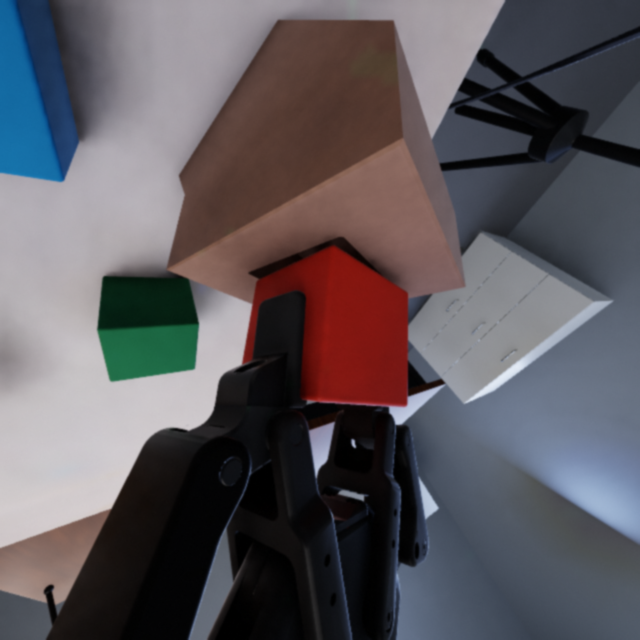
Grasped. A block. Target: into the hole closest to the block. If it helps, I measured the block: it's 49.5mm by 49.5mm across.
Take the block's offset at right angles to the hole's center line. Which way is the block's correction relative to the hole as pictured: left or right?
Left

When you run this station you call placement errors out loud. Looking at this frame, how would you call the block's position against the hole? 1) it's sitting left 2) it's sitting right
2

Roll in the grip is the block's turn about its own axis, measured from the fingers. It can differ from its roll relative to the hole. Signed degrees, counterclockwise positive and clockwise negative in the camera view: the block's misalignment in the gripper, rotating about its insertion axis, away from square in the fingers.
8°

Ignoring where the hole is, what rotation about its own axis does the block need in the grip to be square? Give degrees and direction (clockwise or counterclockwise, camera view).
8° clockwise

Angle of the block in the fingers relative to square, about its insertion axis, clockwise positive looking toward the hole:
-8°

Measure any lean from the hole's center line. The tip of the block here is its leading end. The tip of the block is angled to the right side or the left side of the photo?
It is angled to the right side.

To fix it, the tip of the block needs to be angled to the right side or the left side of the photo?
It needs to be angled to the left side.

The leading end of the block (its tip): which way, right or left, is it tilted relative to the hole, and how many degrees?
Right, 3°

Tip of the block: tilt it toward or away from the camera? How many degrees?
Away, 2°

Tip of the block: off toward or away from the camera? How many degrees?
Toward, 2°

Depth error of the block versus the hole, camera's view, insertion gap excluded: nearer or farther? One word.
nearer

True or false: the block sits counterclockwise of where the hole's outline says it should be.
True.

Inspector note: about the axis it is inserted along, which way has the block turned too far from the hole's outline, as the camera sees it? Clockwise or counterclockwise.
counterclockwise
